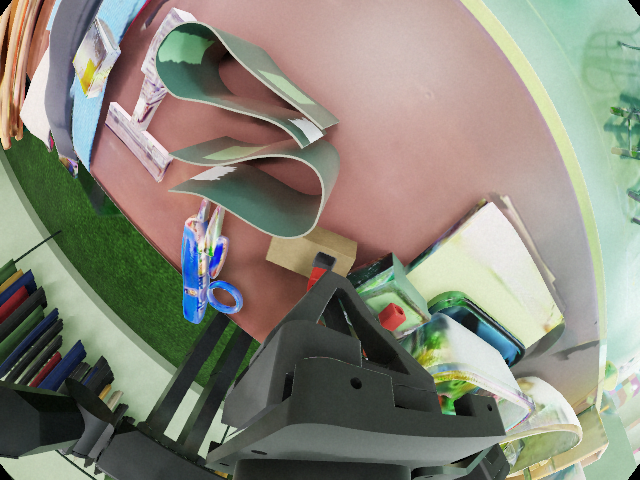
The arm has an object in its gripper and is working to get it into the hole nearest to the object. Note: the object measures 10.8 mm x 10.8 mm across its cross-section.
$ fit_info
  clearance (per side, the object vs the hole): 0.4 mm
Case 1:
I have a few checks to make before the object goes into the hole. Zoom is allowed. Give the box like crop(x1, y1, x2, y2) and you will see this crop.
crop(280, 230, 380, 330)
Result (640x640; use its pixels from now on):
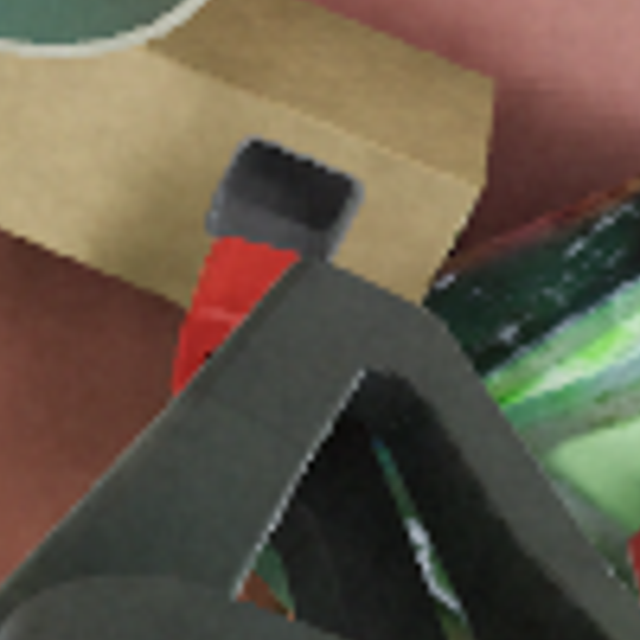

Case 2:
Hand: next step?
Turn the object 10 degrees clockwise, as seen from its tail end. Move the object 3.9 mm nearer to the camera. Then push it straight in.

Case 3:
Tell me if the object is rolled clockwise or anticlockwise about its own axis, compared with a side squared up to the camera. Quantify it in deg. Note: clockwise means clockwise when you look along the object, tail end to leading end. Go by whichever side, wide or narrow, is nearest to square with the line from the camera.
Anticlockwise, 3 degrees

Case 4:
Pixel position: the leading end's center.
(262, 292)

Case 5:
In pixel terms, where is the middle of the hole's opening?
(283, 208)

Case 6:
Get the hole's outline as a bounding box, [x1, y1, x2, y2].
[204, 135, 364, 278]

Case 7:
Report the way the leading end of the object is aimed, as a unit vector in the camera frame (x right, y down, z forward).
[0.17, -0.45, 0.88]

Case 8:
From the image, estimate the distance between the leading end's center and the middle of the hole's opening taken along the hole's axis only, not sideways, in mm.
8.0 mm

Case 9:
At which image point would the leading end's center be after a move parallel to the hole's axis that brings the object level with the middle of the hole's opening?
(277, 243)
